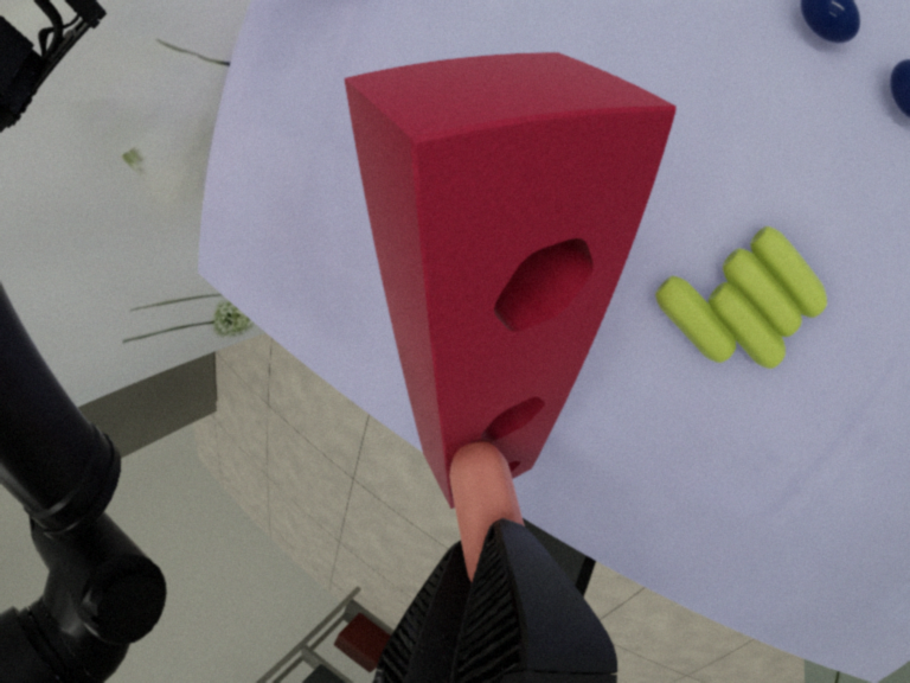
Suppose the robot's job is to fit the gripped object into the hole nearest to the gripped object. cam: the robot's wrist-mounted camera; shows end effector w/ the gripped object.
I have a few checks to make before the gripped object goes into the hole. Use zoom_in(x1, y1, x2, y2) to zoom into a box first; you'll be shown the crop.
zoom_in(360, 340, 590, 570)
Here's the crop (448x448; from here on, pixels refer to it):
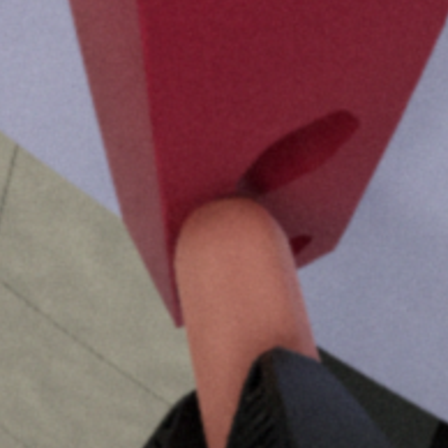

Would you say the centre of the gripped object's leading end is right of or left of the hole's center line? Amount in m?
left, 0.0175 m

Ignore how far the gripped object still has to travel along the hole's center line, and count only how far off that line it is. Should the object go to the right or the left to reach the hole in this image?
The right

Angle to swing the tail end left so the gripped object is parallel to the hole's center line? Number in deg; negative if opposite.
-14

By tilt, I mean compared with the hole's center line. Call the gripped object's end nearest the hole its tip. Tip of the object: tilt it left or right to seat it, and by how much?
Left by 14°

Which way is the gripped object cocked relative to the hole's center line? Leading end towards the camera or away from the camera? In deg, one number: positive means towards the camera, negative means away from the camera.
-10

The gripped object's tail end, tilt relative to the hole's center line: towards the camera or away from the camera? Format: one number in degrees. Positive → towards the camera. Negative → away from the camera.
10
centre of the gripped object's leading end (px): (222, 213)
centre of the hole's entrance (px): (299, 155)
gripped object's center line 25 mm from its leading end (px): (251, 341)
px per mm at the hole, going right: 5.5
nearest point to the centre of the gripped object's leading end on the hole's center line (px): (304, 163)
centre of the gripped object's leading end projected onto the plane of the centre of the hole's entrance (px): (218, 205)
